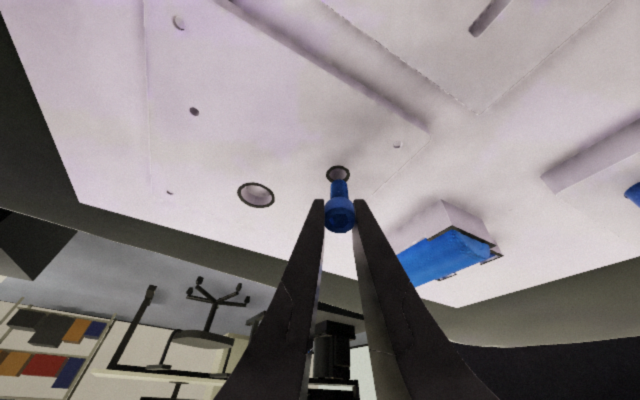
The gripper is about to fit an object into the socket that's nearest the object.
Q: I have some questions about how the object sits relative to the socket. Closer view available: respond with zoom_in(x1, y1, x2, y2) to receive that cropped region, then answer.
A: zoom_in(290, 130, 390, 230)
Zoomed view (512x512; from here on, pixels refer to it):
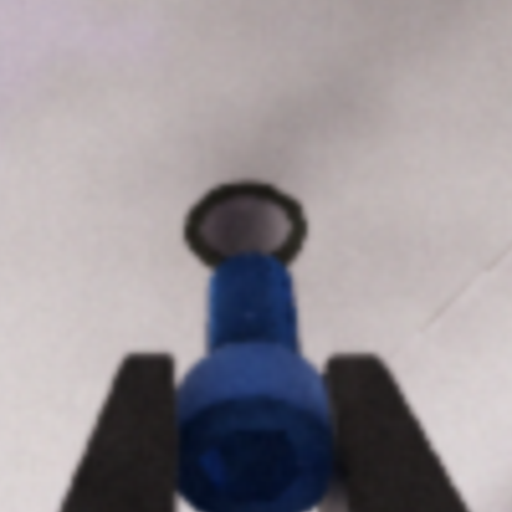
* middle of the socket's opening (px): (245, 231)
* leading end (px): (250, 288)
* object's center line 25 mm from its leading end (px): (253, 443)
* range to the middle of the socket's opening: 11.7 cm
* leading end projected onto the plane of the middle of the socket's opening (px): (249, 231)
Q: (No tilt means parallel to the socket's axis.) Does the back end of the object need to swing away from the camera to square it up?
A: Yes
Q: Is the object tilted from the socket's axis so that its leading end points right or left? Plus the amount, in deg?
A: 0 deg
